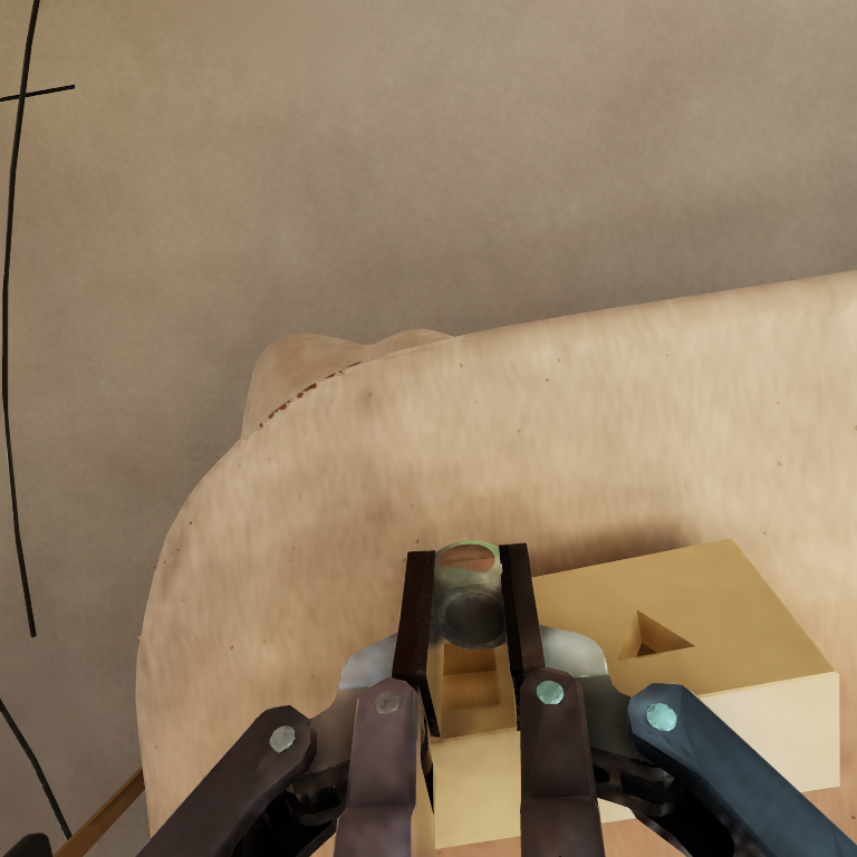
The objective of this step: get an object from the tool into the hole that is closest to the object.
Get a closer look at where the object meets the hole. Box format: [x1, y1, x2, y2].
[370, 490, 620, 740]
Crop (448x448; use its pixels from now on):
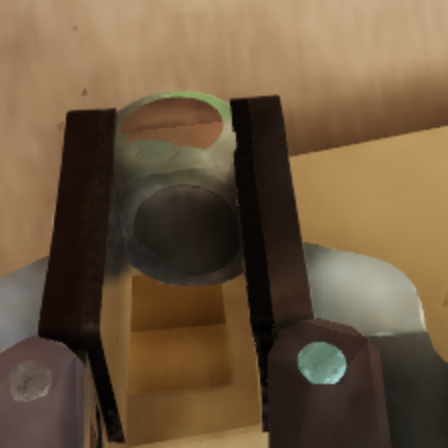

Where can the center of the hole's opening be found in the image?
(150, 329)

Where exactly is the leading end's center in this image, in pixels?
(196, 241)

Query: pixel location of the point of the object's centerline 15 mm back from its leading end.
(174, 152)

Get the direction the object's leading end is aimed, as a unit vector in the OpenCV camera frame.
[0.22, 0.90, 0.37]

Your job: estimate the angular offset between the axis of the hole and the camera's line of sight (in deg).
47°

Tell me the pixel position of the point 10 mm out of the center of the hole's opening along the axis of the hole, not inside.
(134, 276)

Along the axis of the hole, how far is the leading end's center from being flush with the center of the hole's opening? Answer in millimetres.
14 mm

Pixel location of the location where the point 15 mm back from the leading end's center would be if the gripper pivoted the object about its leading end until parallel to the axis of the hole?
(172, 154)

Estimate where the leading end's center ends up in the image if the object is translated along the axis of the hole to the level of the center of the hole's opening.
(217, 320)

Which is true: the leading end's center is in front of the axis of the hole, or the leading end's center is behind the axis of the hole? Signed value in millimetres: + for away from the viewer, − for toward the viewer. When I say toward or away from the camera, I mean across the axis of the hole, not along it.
-2

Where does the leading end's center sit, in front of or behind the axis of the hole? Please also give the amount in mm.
in front, 2 mm

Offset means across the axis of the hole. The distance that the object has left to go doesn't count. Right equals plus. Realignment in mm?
-10 mm

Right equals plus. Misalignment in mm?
10 mm

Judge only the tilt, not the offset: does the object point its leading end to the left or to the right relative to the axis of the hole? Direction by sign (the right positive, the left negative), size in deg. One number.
-1
